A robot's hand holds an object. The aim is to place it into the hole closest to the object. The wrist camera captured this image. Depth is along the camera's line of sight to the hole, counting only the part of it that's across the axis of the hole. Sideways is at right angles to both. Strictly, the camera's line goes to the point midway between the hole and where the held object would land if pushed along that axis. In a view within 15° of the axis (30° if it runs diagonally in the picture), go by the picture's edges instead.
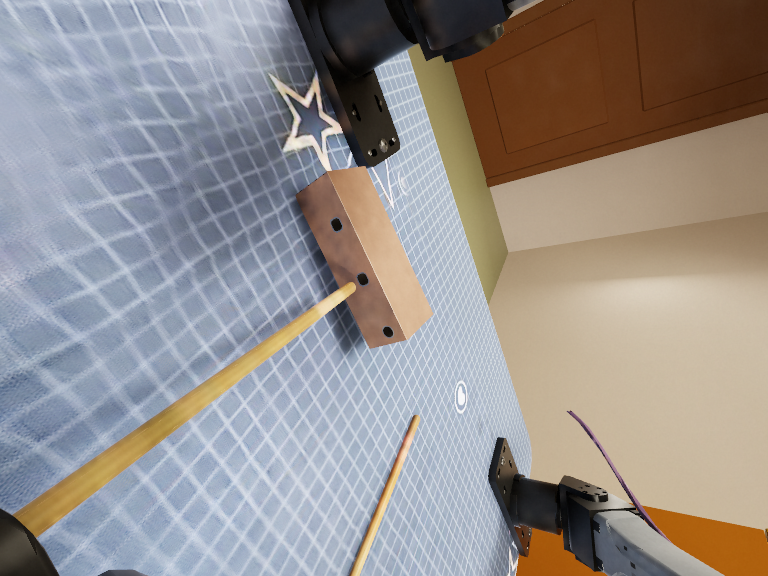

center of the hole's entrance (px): (362, 279)
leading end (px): (351, 286)
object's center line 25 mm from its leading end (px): (336, 297)
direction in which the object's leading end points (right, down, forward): [0.27, -0.26, 0.93]
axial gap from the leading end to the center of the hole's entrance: 10.6 mm
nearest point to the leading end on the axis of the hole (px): (353, 284)
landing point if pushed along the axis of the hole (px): (361, 281)
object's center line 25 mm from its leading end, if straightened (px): (327, 300)
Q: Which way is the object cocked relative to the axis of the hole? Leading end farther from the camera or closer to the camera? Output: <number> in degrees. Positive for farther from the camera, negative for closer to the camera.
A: 16
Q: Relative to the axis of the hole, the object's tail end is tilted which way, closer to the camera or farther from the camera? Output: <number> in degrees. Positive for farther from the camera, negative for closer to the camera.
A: -16
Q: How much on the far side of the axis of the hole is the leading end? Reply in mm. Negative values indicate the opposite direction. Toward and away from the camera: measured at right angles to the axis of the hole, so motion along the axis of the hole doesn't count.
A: 2.0
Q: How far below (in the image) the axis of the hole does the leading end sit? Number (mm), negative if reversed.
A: 0.4
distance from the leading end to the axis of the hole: 2.1 mm
